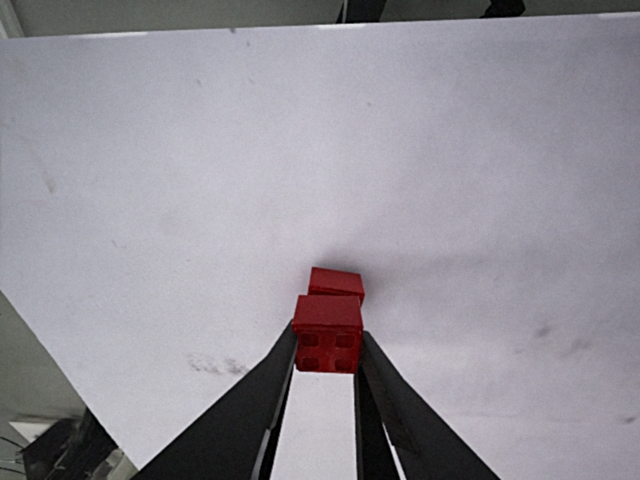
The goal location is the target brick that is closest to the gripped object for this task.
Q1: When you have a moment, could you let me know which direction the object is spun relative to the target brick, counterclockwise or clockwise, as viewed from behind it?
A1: Counterclockwise

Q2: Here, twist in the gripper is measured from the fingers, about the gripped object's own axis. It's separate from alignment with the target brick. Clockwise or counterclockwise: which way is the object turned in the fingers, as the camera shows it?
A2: counterclockwise

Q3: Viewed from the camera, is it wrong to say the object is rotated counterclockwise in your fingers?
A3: No

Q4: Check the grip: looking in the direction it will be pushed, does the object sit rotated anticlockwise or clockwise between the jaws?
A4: It sits rotated anticlockwise between the jaws.

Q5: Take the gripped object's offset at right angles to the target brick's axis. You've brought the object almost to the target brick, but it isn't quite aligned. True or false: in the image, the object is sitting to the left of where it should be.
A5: True

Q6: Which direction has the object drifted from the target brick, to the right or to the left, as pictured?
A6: It has drifted to the left.
